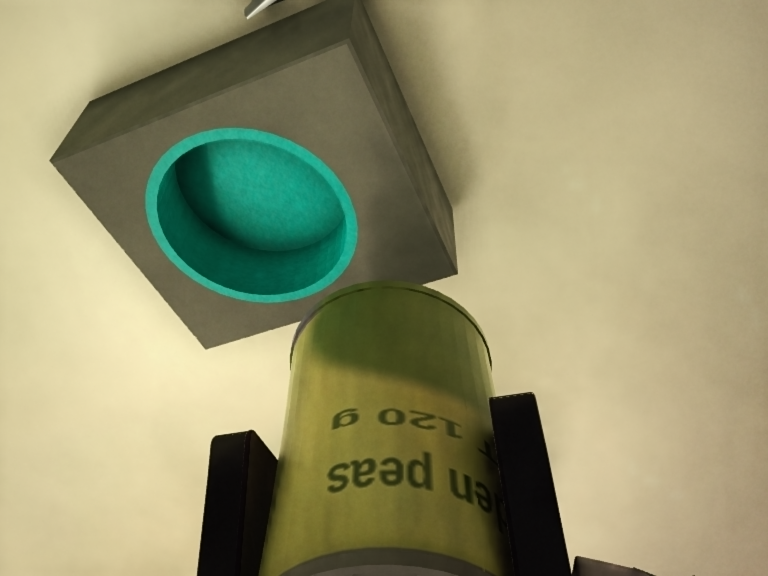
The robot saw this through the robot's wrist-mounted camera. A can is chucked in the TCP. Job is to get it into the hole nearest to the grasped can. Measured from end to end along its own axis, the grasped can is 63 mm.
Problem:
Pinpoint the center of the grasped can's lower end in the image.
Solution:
[390, 364]
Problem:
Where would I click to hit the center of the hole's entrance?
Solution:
[253, 223]
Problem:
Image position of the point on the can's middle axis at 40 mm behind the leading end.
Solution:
[388, 522]
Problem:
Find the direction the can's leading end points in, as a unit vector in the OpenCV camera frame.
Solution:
[0.02, -0.57, 0.82]
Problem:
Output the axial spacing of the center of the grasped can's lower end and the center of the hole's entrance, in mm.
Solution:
29.7 mm
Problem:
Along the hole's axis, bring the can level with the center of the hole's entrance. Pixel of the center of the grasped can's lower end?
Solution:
[392, 274]
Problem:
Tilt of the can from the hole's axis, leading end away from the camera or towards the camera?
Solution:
away
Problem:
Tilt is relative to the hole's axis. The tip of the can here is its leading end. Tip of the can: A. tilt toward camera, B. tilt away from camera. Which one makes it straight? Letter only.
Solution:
A
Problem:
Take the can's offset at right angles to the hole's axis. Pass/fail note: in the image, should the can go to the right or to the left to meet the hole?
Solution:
To the left
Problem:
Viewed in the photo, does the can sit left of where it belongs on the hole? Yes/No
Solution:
No
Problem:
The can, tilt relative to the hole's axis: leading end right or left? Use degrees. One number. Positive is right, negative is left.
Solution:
1
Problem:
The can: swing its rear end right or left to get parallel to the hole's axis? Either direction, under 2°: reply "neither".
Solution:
neither
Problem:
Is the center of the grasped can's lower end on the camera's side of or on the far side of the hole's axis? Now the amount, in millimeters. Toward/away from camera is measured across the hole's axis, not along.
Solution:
far side, 9.6 mm
